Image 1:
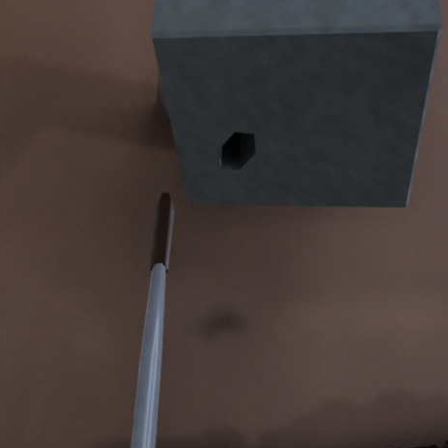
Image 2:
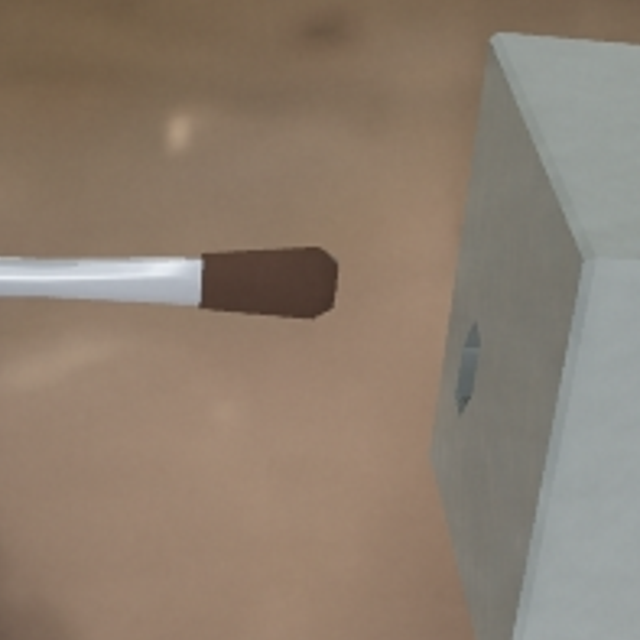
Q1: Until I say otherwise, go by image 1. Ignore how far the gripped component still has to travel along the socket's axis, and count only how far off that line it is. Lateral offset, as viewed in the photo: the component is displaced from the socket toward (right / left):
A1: Left
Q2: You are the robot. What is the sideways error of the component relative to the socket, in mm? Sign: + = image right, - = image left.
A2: -9.1 mm
